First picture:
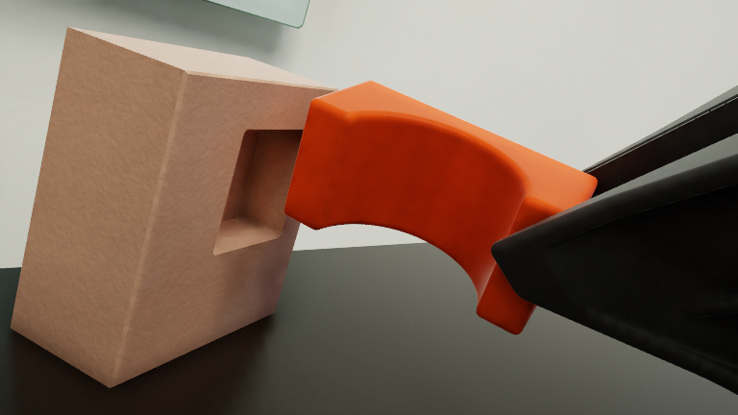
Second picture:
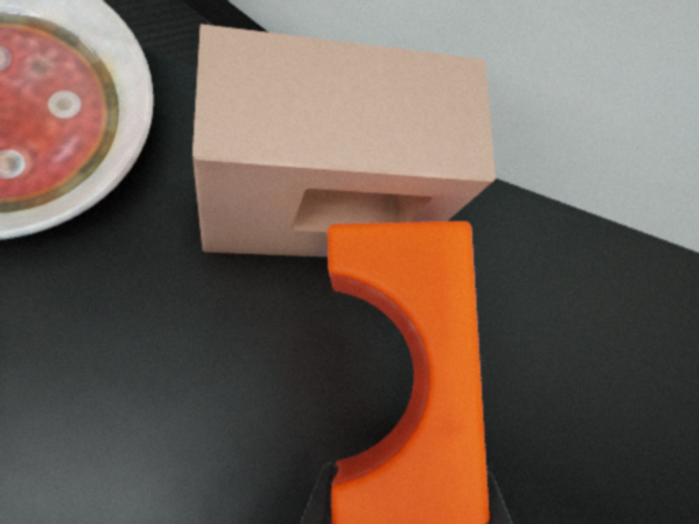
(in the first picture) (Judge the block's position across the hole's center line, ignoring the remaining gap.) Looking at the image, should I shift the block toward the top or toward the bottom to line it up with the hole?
Shift it toward the bottom of the image.
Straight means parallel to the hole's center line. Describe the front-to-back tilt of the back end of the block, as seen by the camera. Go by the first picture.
Leaning away from the camera
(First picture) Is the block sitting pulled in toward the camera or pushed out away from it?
Pushed out away from the camera, 1.4 mm.
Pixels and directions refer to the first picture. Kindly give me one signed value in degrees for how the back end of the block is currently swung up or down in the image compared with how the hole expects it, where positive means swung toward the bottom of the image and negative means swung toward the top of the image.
+4°
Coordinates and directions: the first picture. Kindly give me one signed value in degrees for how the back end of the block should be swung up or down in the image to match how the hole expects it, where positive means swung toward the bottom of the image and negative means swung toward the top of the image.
-4°
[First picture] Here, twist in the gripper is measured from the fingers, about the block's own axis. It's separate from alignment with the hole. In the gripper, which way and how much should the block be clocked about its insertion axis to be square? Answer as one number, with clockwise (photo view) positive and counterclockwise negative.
-5°
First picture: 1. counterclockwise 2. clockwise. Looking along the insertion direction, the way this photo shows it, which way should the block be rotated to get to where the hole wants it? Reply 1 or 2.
2
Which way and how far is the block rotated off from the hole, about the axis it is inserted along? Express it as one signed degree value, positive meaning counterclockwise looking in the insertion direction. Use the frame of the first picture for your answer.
+12°
